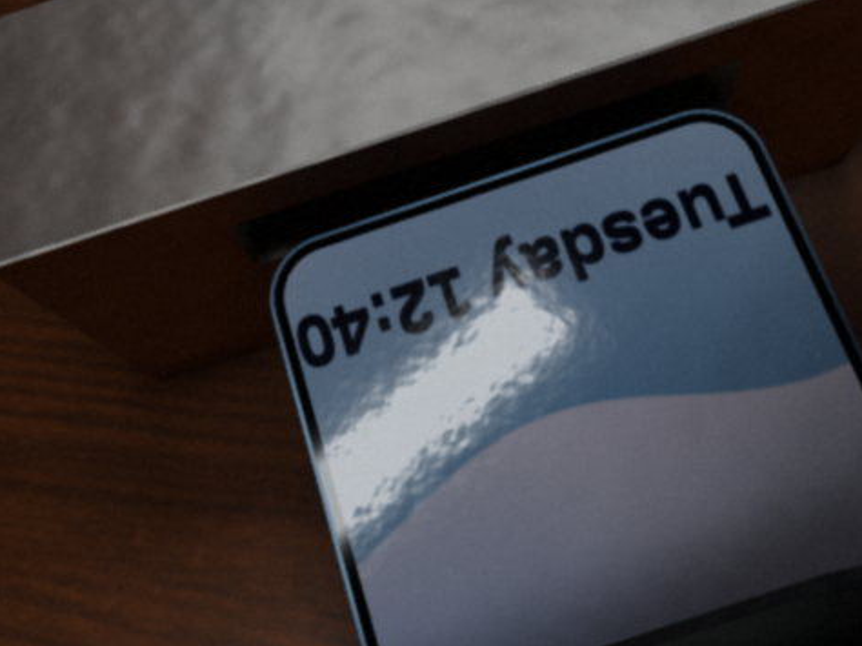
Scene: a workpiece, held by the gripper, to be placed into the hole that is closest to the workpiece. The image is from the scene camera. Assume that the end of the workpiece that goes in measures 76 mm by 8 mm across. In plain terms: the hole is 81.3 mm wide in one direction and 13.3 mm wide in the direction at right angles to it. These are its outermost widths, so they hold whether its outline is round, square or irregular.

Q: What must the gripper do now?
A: Tilt the workpiece's back end 9 deg towards the camera, pivoting on its leading end. Move the workpiece 2.0 mm away from the camera. Then push it straight in.
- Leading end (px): (496, 183)
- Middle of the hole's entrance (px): (486, 168)
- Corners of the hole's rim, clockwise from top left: (226, 227), (742, 59), (725, 113), (256, 265)
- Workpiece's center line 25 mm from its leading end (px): (551, 334)
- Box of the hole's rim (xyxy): [226, 59, 742, 265]
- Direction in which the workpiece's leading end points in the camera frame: [-0.30, -0.92, 0.26]
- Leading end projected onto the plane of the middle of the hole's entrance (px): (487, 160)
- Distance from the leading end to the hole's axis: 2.1 mm
